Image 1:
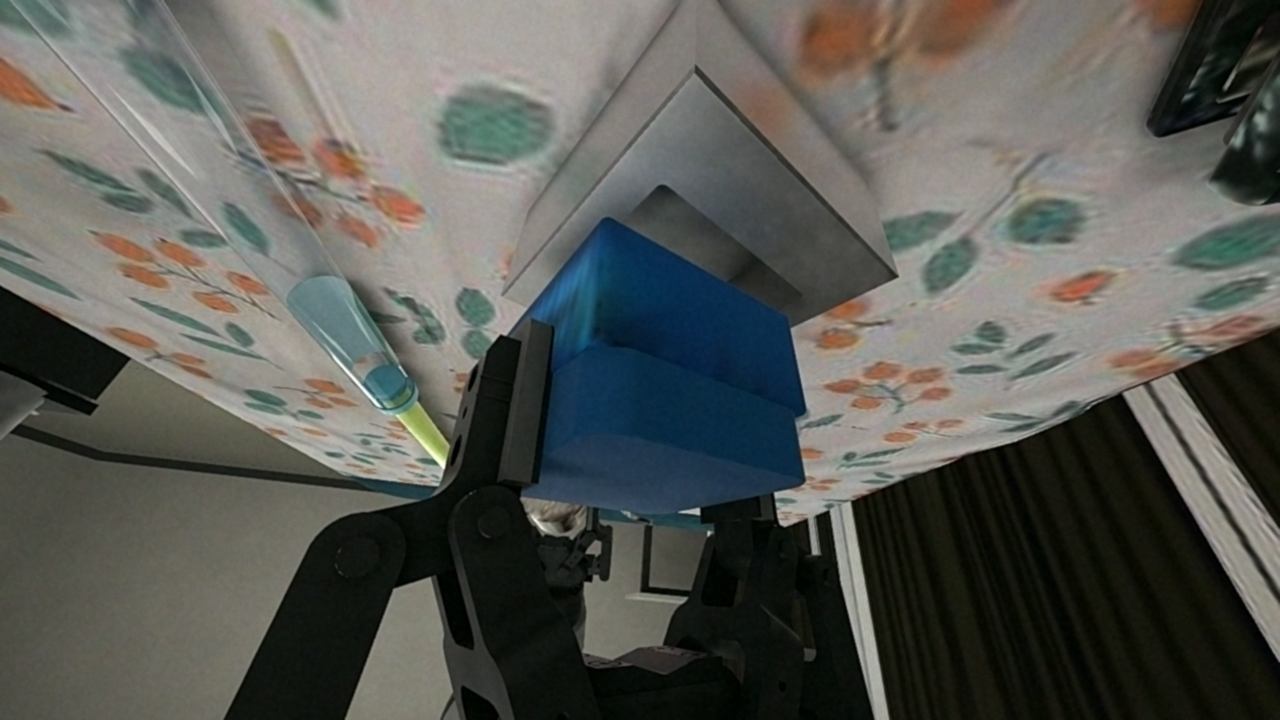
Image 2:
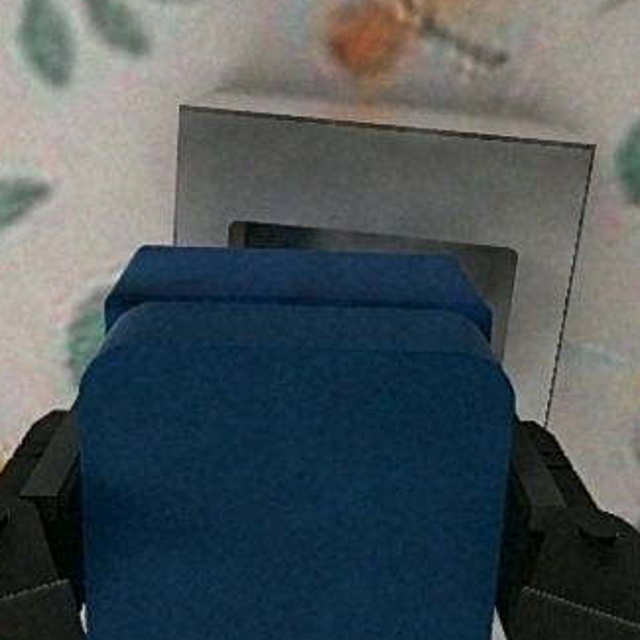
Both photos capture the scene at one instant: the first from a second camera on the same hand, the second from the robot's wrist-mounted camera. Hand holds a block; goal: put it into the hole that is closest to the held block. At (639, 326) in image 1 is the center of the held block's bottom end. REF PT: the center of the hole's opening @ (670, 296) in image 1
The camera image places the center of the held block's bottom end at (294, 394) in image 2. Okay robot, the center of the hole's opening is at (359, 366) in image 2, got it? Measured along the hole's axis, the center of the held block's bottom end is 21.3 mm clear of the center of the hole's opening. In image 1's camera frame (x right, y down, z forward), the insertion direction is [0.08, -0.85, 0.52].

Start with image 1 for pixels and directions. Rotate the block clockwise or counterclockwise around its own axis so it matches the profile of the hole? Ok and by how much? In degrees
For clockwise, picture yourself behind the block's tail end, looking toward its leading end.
3° clockwise

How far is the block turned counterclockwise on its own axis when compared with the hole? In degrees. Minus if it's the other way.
3

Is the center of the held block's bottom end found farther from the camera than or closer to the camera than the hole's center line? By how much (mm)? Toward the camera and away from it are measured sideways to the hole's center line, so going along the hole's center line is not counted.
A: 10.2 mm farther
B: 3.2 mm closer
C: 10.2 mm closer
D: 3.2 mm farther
C

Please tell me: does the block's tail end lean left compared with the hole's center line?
No

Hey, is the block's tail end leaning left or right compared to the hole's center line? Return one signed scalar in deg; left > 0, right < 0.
-4

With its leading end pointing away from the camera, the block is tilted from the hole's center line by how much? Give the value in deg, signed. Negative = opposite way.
-2

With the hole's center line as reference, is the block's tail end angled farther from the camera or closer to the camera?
Farther

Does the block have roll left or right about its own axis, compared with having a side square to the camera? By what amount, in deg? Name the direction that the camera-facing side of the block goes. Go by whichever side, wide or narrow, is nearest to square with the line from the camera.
35° right

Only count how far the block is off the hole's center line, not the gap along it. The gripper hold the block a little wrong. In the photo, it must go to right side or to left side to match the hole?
Right side

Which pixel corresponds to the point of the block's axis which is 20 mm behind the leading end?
(638, 384)

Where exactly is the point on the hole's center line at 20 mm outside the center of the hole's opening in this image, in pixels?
(668, 343)

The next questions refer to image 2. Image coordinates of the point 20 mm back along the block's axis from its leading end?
(293, 443)

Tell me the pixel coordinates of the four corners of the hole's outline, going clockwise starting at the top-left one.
(229, 218), (521, 247), (481, 503), (213, 473)

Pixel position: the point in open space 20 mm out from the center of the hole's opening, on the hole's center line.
(359, 407)

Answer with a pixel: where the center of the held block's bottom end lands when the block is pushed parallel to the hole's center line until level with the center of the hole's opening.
(301, 351)

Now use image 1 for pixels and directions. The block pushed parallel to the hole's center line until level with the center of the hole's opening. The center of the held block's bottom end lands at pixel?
(644, 274)

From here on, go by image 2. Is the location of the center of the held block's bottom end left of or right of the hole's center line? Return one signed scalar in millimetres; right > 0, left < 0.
-13.9
